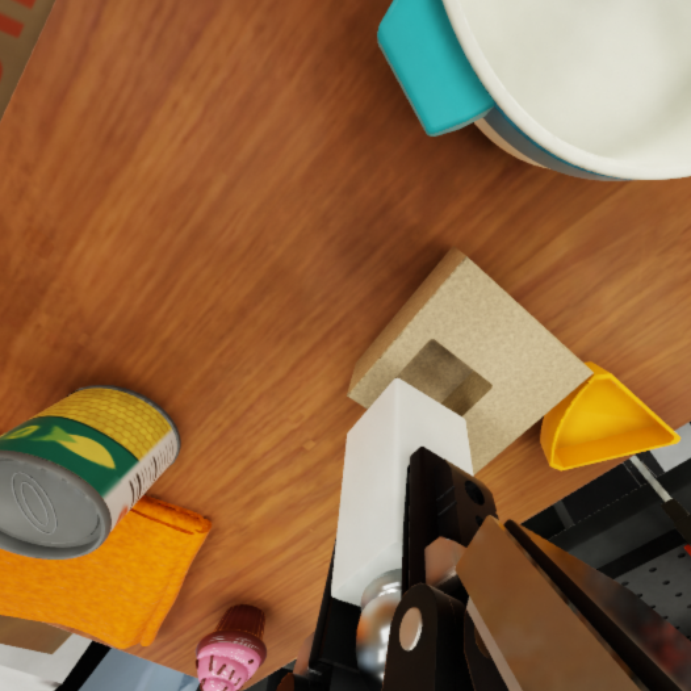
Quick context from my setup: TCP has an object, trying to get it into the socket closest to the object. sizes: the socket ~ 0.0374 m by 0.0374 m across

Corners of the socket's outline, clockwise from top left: (431, 337), (494, 386), (439, 438), (377, 397)
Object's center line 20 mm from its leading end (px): (406, 463)
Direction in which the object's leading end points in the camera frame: [-0.03, -0.50, 0.87]

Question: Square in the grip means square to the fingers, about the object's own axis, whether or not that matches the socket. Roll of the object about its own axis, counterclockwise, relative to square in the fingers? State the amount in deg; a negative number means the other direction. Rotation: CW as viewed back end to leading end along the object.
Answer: 1

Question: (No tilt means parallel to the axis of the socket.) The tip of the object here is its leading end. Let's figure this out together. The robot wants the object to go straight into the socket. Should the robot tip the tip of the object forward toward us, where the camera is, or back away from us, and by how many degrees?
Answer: Back away from us, 4 degrees.

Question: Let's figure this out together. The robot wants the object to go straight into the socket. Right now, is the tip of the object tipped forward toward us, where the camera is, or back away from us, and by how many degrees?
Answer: Forward toward us, 4 degrees.
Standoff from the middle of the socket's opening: 18.1 mm
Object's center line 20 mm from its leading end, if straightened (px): (406, 460)
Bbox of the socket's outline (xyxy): [377, 337, 494, 438]

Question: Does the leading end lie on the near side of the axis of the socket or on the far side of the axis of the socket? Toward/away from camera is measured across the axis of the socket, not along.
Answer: Far side

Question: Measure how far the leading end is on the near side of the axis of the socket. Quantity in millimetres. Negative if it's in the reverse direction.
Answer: -3.8
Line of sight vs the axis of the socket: 31 degrees

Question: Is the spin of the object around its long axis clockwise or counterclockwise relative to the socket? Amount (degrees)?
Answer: Counterclockwise, 2 degrees
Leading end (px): (405, 426)
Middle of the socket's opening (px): (435, 391)
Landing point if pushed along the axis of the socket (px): (405, 402)
